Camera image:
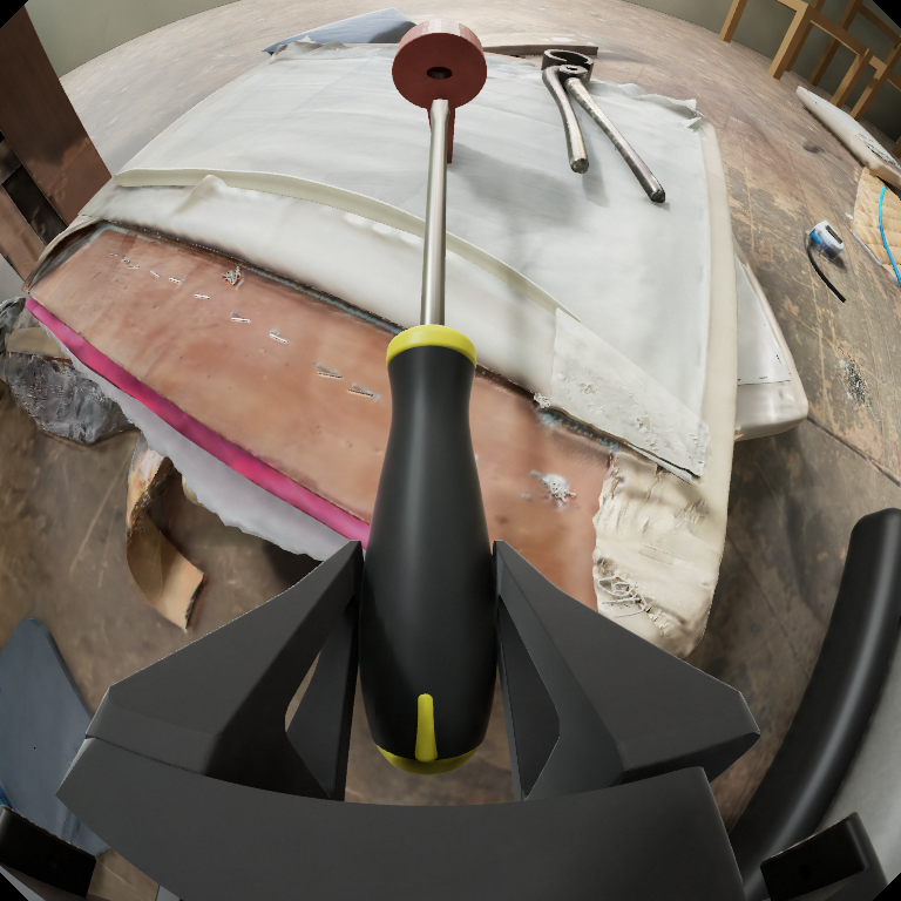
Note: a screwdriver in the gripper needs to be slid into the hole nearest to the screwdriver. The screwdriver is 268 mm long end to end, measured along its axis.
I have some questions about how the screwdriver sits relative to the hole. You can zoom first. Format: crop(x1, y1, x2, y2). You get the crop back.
crop(370, 30, 490, 150)
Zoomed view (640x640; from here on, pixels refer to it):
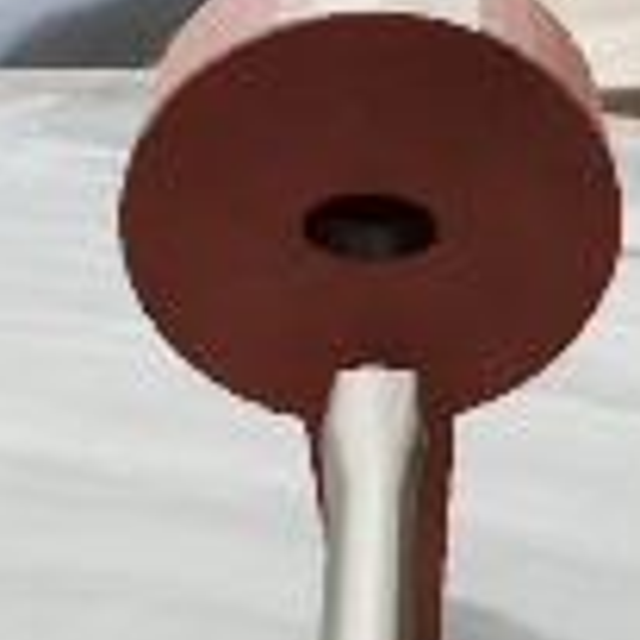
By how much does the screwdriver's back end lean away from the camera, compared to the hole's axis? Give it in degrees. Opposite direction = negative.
2
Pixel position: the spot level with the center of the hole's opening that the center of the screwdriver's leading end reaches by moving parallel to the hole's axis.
[378, 309]
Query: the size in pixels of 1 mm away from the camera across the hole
8.4
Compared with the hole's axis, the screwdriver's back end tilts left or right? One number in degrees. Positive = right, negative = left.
0
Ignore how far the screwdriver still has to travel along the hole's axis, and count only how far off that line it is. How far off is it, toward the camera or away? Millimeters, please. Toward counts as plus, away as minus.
-9.8 mm
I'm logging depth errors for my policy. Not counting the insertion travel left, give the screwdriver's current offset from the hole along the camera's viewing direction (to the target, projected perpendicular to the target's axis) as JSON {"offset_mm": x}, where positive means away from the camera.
{"offset_mm": 9.8}
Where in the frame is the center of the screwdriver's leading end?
[376, 373]
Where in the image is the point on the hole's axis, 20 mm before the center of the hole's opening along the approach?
[367, 295]
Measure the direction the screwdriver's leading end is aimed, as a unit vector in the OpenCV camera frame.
[0.00, -0.96, 0.28]
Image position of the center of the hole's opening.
[370, 227]
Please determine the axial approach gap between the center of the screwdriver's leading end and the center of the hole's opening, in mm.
17.8
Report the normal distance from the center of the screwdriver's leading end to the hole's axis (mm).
9.9
